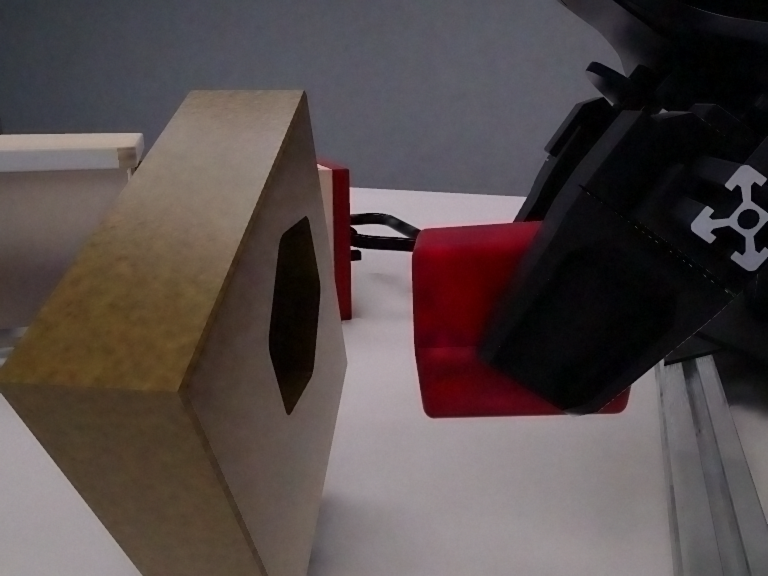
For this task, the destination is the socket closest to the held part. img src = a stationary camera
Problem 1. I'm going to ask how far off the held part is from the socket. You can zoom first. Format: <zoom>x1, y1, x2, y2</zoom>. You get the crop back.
<zoom>130, 156, 550, 576</zoom>
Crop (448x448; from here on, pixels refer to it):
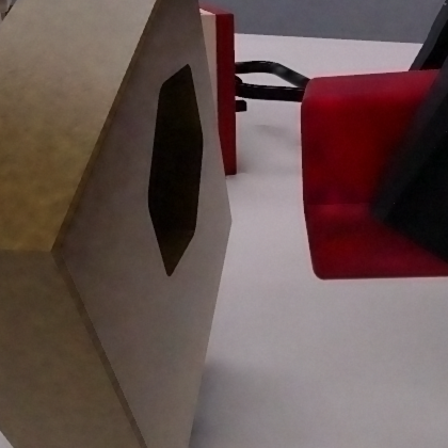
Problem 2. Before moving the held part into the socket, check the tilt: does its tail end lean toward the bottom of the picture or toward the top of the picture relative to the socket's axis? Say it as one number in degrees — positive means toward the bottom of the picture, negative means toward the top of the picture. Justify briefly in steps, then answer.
Leading end at (309, 176)
10 mm back along its center line: (357, 174)
If it were straight, that would be at (357, 178)
The difference has a component of 4.2 px toward the top of the picture
At about 4.8 px/mm, that's 4.2 / 4.8 = 0.9 mm
Its tail end leans asin(0.9 / 10) = 5° that way, so its leading end points toward the bottom of the picture
Answer: -5
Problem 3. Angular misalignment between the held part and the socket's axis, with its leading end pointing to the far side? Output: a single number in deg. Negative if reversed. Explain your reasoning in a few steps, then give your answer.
If it were straight, the held part would be seen about 86° from end-on
It's seen about 85° from end-on
Its tail end leans 86 - 85 = 1° to the near side, so its leading end points to the far side
Answer: 1
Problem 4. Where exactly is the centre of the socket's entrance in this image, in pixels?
(179, 167)
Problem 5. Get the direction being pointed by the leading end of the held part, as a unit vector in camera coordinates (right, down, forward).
[-0.99, 0.05, 0.13]
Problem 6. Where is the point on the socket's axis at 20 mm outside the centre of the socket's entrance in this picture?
(271, 170)
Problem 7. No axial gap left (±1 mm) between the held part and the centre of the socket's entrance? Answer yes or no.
no
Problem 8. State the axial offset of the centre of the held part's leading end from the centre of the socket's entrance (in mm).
28.1
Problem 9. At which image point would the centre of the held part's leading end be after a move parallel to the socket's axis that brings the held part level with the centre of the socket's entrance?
(179, 170)
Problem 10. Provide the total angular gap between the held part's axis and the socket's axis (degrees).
5
